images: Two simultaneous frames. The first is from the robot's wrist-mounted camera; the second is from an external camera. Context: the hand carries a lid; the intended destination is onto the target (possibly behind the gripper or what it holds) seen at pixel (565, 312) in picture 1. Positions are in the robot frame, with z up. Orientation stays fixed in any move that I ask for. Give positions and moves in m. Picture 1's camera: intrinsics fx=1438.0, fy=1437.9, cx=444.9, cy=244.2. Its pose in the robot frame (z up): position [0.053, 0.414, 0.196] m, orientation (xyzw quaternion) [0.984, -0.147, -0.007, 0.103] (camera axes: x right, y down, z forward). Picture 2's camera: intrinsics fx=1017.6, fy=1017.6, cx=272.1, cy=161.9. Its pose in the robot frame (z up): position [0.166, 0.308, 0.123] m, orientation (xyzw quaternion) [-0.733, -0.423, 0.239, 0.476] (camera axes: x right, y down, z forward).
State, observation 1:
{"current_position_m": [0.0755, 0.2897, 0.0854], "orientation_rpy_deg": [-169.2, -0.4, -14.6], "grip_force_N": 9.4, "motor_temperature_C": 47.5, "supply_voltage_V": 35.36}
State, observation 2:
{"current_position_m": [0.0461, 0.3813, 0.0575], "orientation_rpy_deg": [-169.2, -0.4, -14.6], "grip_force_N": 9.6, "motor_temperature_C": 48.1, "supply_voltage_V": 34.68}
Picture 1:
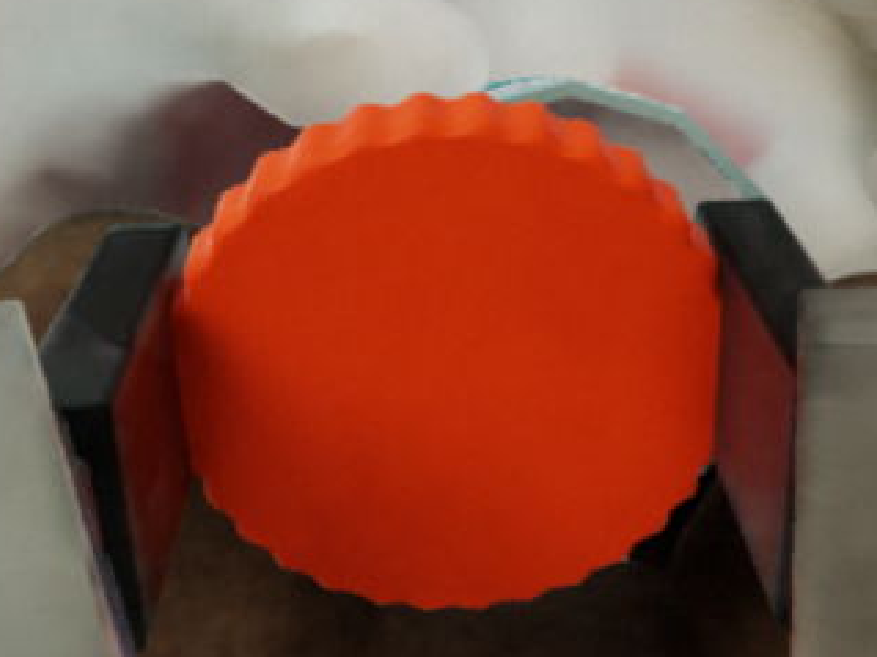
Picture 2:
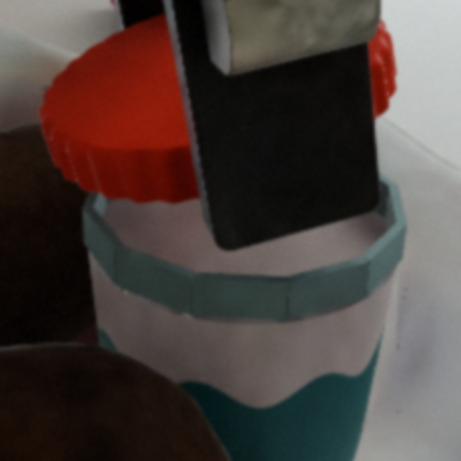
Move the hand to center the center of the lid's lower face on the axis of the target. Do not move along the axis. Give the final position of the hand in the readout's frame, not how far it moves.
[0.0576, 0.3789, 0.0575]
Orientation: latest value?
[-169.2, -0.4, -14.6]
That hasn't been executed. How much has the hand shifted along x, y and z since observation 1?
[-0.0294, 0.0916, -0.0279]
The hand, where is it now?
[0.0461, 0.3813, 0.0575]
